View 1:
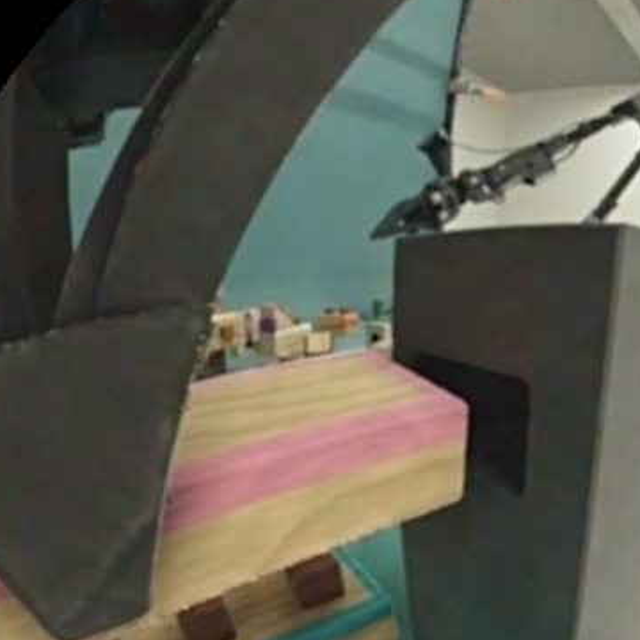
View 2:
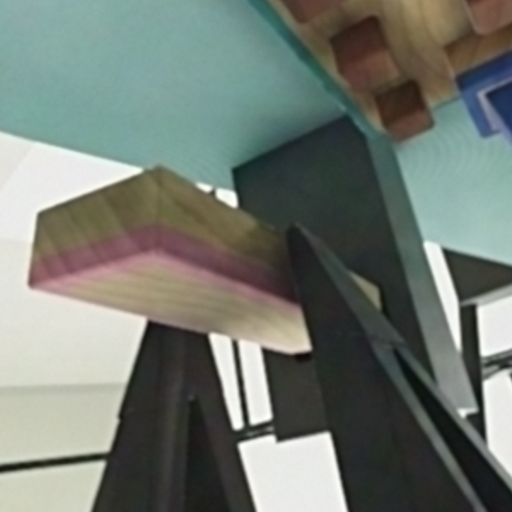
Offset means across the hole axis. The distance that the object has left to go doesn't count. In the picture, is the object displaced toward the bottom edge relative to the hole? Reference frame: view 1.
No

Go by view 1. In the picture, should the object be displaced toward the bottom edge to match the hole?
Yes

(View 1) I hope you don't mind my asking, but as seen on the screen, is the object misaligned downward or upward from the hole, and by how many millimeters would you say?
Upward, 1.6 mm

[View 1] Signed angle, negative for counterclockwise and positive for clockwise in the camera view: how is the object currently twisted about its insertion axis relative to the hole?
7°

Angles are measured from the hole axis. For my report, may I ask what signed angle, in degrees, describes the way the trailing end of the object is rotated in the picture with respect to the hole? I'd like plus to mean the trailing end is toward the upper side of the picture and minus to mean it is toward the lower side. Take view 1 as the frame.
-2°

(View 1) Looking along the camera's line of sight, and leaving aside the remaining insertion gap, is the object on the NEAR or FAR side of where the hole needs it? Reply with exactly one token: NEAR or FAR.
FAR

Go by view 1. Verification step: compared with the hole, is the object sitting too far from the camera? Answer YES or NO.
YES

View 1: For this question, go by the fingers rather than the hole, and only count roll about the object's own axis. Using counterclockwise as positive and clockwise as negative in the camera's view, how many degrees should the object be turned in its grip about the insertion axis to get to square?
+7°

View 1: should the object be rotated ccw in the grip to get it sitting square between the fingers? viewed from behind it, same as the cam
yes
